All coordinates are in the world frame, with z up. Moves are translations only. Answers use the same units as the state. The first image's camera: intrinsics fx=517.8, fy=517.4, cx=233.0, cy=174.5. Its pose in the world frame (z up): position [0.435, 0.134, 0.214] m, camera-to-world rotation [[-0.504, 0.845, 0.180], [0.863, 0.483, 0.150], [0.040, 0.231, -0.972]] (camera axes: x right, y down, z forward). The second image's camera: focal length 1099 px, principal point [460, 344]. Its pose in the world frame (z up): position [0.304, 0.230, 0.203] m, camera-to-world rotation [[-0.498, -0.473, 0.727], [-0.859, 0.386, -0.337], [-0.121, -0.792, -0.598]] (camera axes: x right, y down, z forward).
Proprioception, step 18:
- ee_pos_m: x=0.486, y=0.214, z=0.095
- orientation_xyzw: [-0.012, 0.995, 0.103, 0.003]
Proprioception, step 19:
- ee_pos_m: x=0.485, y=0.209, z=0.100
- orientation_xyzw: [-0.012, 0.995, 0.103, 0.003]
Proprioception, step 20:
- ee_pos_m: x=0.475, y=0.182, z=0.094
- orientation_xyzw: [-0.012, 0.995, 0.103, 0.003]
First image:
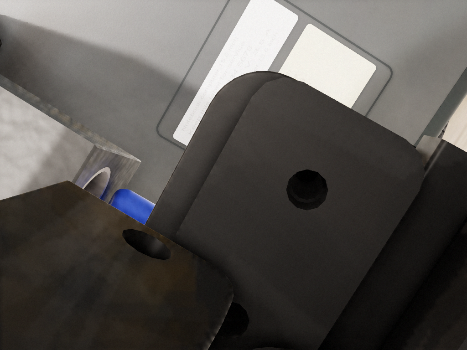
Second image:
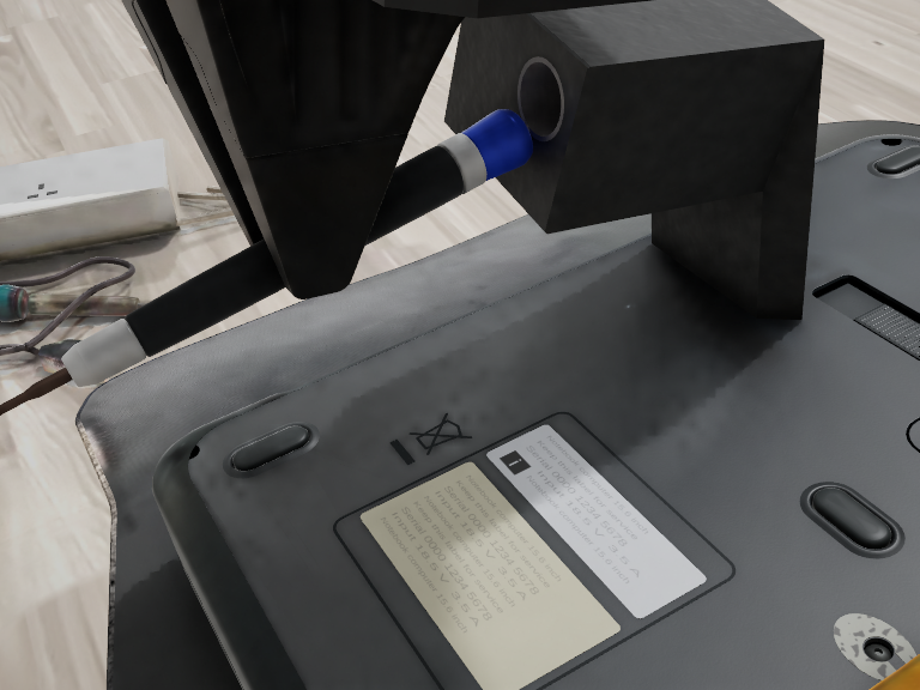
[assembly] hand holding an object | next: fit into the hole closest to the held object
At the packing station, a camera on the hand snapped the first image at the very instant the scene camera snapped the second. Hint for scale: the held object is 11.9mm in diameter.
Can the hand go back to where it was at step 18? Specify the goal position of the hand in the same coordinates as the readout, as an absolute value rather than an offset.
x=0.486, y=0.214, z=0.095
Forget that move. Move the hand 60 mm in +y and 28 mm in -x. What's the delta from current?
x=-0.028, y=0.060, z=0.000
